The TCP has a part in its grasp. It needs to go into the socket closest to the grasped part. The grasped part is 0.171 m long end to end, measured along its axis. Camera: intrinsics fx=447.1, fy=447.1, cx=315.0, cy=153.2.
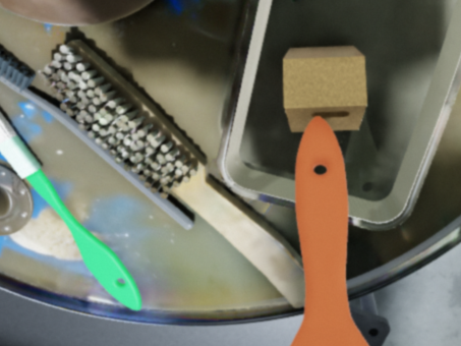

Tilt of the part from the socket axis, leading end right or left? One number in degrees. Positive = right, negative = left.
-1
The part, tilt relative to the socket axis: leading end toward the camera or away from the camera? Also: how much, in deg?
11° away
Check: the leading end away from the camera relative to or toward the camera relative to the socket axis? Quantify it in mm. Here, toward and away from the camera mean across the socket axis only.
0.3 mm away
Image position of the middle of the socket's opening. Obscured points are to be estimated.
(330, 114)
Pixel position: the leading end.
(317, 118)
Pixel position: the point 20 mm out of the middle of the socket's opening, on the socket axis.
(332, 156)
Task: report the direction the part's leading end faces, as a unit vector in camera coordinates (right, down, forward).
[-0.04, -0.93, 0.37]
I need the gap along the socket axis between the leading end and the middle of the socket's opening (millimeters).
1.4
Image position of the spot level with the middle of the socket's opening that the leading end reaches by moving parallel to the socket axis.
(317, 115)
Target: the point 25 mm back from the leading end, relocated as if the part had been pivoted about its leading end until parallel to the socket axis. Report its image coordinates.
(319, 170)
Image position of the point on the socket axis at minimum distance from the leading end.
(330, 117)
